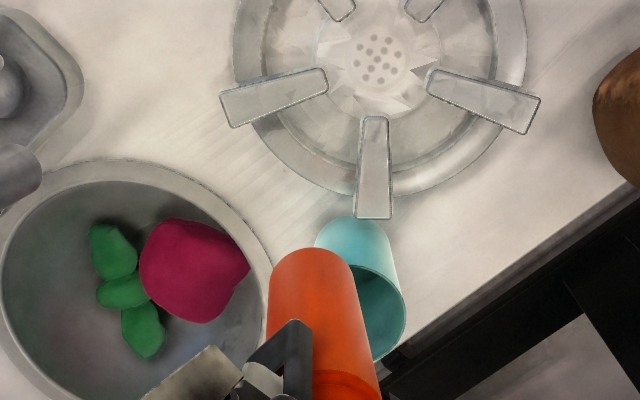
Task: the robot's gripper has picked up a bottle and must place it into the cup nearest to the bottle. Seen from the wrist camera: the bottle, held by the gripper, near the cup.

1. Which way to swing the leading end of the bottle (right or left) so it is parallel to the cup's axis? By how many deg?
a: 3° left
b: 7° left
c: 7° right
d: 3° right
c

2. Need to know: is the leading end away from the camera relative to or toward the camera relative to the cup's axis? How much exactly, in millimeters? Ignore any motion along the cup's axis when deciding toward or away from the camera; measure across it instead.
toward, 15.8 mm

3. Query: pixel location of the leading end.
[311, 284]

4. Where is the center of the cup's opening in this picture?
[348, 316]

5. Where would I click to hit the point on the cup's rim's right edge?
[403, 322]

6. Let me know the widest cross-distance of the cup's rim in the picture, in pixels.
109 px

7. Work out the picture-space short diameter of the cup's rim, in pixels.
95 px

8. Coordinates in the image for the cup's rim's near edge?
[354, 267]

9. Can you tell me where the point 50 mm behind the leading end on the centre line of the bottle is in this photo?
[317, 356]

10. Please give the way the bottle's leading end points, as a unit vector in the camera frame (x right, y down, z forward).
[-0.05, -0.33, 0.94]

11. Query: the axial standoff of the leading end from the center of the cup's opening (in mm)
6.0 mm

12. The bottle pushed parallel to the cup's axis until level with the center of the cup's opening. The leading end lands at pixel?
[312, 278]

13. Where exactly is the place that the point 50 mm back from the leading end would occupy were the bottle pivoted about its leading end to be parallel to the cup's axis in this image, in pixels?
[299, 356]
